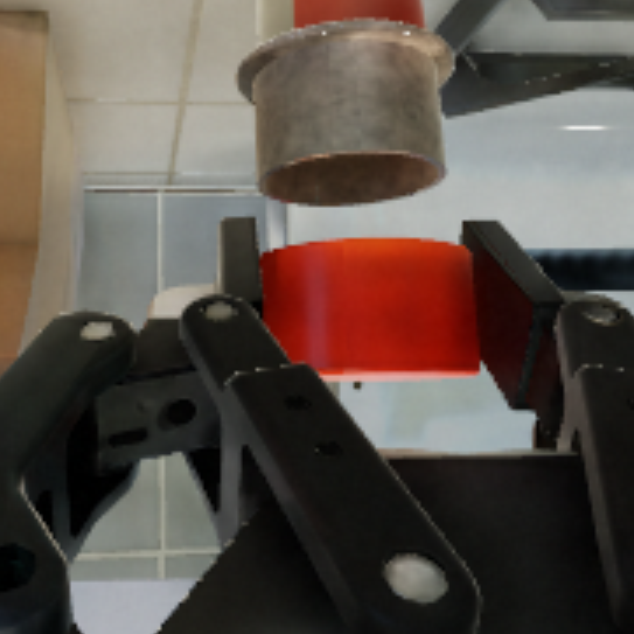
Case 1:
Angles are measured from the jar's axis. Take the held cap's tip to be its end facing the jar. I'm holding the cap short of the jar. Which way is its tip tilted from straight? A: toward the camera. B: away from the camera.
A
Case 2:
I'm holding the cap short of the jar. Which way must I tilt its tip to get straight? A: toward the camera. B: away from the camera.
B
